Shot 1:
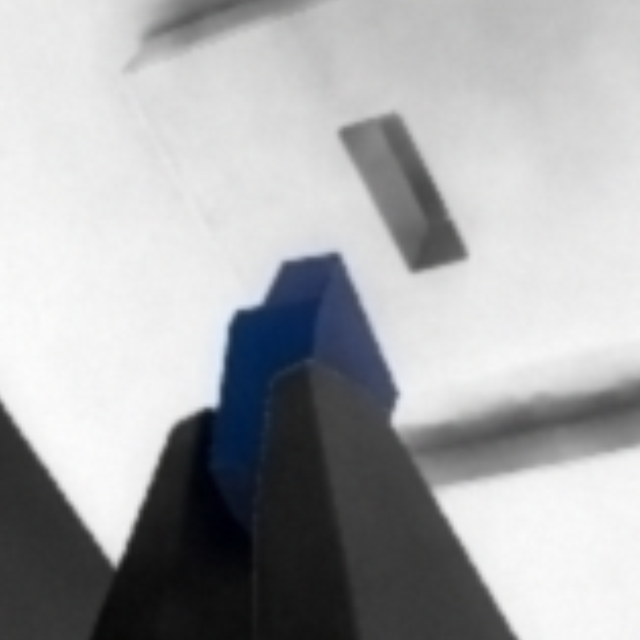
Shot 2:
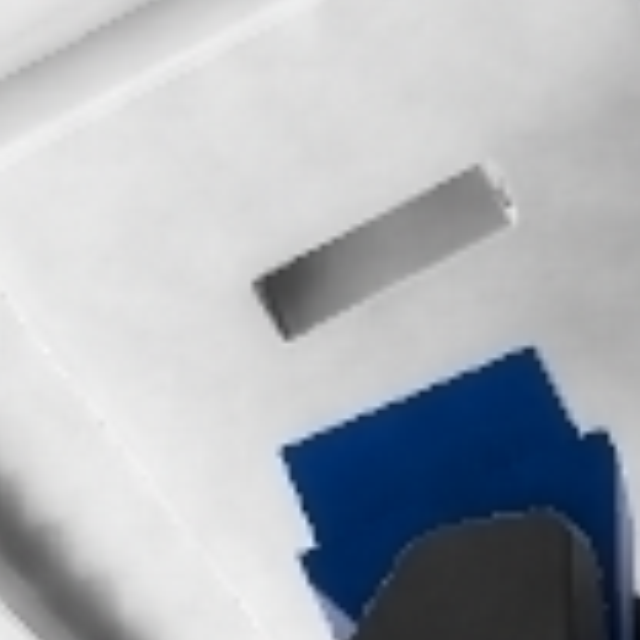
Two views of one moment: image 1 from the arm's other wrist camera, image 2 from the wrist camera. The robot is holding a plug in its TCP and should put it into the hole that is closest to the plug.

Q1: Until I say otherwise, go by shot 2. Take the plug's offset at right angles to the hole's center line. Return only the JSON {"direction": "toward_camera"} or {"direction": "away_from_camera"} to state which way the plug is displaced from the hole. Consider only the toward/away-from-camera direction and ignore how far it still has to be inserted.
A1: {"direction": "toward_camera"}

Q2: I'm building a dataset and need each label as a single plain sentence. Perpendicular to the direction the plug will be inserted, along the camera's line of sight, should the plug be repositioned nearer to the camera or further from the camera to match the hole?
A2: It should be repositioned further from the camera.

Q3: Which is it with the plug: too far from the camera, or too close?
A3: Too close to the camera, 4 mm.

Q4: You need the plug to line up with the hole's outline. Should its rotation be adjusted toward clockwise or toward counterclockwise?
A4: It should be adjusted toward counterclockwise.

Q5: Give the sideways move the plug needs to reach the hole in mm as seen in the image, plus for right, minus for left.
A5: +4 mm
